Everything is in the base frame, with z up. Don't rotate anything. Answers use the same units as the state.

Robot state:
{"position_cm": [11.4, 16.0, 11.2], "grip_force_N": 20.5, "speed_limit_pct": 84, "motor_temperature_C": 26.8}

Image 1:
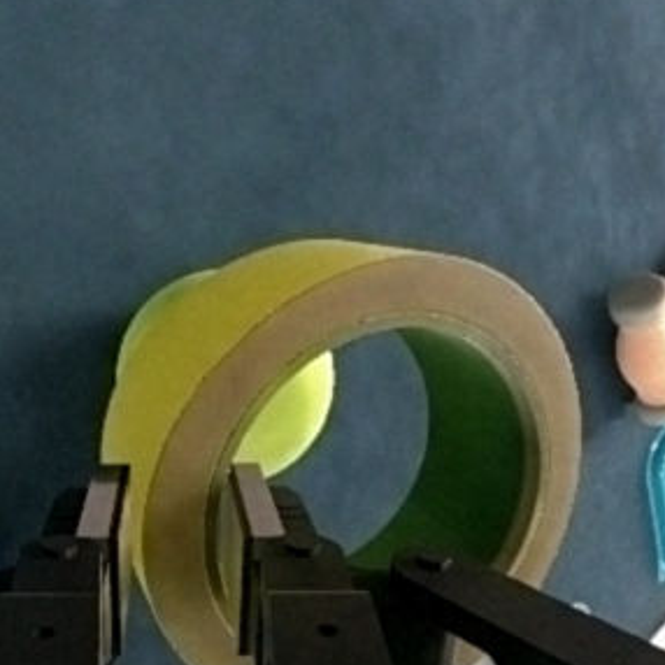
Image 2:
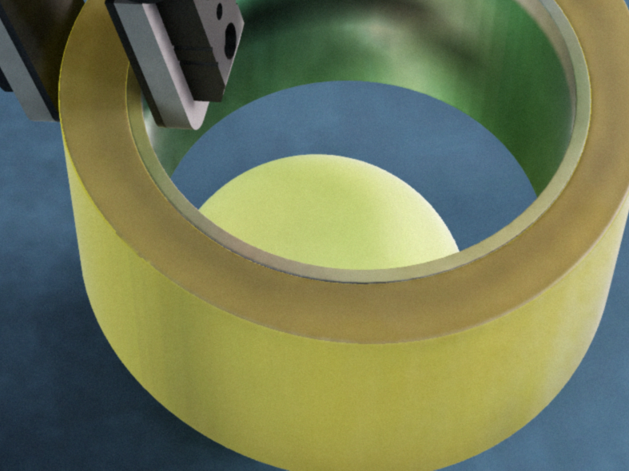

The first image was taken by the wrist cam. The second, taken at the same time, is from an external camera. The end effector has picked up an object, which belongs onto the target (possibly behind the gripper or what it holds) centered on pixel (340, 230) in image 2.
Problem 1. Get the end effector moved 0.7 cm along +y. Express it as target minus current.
[0.0, 0.7, 0.0]
